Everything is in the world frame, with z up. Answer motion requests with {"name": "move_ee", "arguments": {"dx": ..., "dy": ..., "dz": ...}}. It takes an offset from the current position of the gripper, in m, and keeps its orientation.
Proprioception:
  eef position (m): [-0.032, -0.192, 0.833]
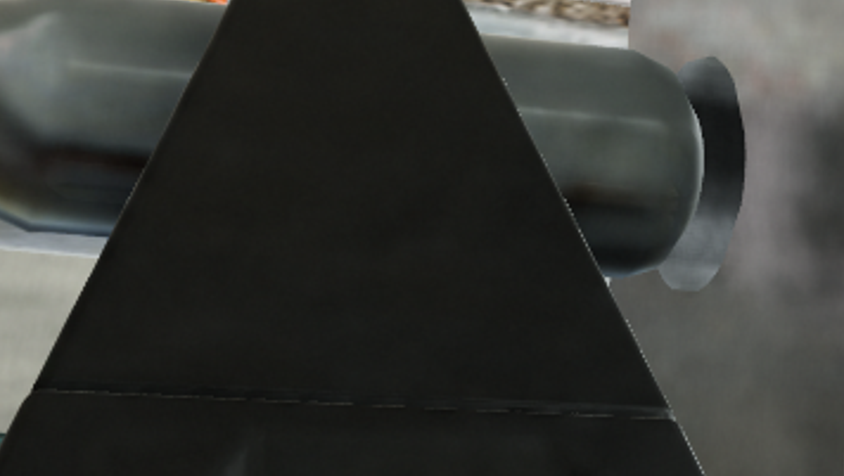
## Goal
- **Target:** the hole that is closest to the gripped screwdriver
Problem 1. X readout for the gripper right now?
-0.032
